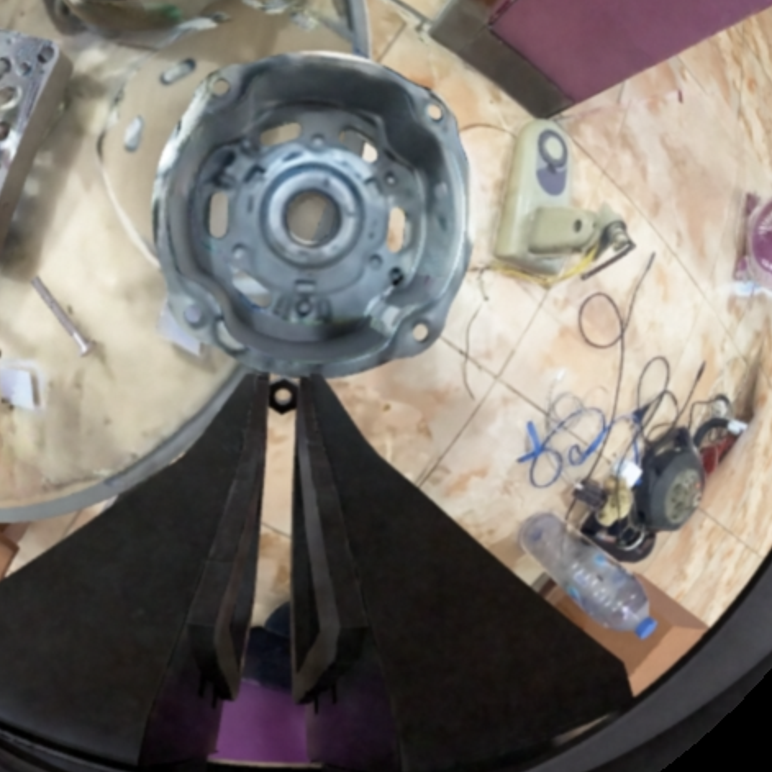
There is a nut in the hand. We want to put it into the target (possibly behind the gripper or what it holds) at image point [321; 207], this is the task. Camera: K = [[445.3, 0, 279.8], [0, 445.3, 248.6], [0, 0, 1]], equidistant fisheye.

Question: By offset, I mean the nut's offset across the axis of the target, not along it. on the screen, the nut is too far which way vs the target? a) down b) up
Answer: a
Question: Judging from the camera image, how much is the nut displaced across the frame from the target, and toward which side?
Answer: 11 mm toward the left
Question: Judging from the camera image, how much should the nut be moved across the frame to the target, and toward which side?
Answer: 11 mm toward the right
